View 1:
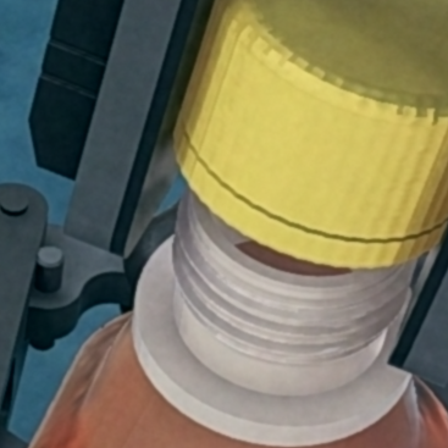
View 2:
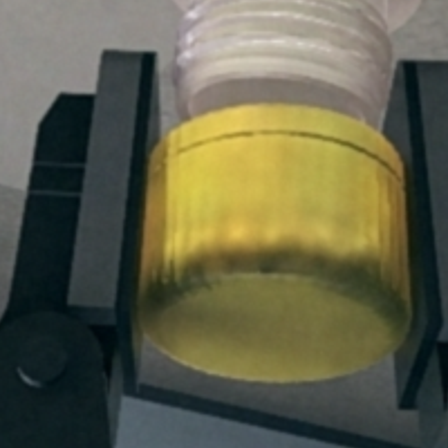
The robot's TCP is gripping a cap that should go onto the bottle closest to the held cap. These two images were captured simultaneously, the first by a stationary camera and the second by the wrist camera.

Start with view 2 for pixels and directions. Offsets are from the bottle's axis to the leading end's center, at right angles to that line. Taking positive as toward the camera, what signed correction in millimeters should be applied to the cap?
+2 mm
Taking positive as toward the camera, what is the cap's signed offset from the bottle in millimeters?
-2 mm
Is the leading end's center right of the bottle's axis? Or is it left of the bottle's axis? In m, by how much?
right, 0.001 m
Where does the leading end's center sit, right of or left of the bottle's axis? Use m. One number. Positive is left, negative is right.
-0.001
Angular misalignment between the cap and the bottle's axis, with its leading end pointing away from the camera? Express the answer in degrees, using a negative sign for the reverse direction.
9.1
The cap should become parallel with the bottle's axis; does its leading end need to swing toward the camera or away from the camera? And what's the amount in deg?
toward, 9.1°
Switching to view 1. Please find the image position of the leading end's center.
(315, 174)
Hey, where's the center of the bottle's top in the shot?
(306, 202)
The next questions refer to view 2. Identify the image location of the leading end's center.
(273, 172)
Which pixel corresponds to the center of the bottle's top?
(275, 118)
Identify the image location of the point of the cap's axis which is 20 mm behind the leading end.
(272, 324)
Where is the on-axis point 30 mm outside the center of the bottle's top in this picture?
(247, 359)
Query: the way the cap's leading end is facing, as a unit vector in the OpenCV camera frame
[0.07, -0.83, 0.55]
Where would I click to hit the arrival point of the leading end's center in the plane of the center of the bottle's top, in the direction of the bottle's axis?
(279, 124)
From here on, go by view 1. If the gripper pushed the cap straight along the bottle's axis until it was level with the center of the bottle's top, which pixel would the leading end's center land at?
(305, 214)
